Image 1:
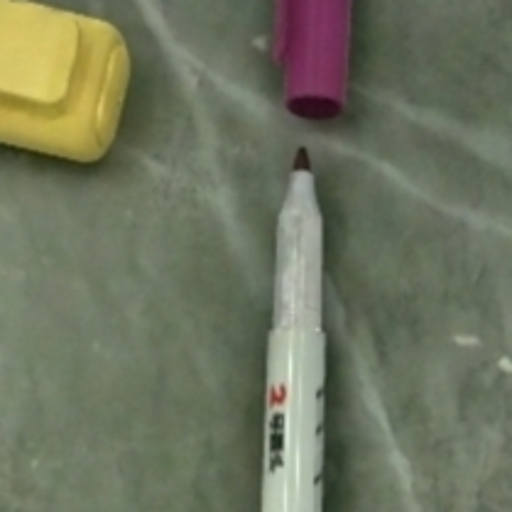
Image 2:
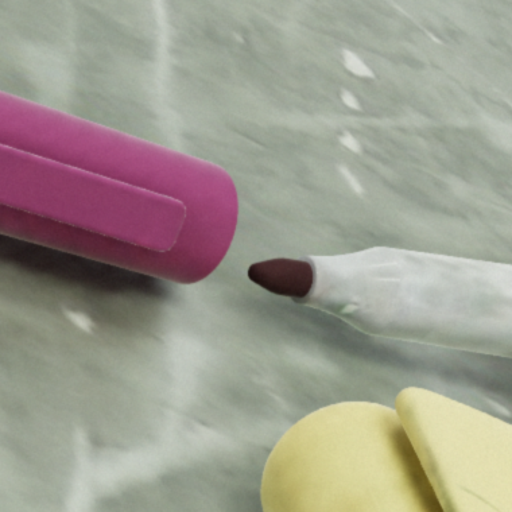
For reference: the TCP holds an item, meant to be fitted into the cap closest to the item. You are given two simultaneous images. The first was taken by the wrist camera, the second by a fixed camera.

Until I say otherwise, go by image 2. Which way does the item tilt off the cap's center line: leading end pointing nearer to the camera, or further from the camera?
Further

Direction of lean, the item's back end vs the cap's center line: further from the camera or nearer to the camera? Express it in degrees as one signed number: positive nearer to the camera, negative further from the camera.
2

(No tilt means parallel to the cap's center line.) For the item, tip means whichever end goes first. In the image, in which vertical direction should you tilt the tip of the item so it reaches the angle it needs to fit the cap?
Up

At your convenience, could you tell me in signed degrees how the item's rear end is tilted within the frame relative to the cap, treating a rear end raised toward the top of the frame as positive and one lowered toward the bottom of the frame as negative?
+7°

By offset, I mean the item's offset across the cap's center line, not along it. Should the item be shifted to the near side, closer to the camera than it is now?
No

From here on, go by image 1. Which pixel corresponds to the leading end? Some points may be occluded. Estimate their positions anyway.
(302, 146)

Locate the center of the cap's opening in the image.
(314, 107)

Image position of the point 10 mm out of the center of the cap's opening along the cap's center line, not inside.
(312, 163)

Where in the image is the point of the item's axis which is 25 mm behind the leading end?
(298, 279)

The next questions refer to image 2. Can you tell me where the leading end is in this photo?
(250, 271)

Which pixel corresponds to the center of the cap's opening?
(197, 224)

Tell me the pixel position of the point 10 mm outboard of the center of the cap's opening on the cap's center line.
(283, 250)

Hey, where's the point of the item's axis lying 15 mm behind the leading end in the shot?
(385, 292)

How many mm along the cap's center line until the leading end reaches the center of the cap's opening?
6.3 mm

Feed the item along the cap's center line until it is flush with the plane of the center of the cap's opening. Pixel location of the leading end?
(195, 255)

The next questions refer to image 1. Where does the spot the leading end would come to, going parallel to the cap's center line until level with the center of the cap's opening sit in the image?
(303, 112)
